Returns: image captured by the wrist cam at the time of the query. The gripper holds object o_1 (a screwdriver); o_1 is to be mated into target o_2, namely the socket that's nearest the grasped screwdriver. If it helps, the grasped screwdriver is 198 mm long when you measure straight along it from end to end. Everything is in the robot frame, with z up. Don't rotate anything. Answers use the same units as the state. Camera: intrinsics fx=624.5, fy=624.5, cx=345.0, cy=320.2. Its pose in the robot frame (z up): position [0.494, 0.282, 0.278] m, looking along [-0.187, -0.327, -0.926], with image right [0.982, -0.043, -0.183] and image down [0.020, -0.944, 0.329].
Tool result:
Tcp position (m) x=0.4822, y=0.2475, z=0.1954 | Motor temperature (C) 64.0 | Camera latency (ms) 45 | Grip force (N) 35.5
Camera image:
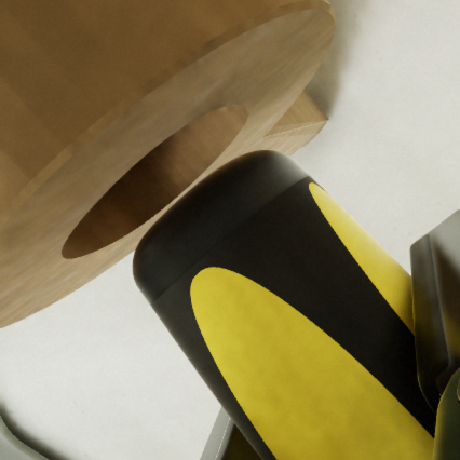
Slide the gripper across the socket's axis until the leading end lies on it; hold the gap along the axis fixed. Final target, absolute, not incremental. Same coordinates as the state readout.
x=0.4785, y=0.2445, z=0.1900
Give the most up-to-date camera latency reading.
45 ms
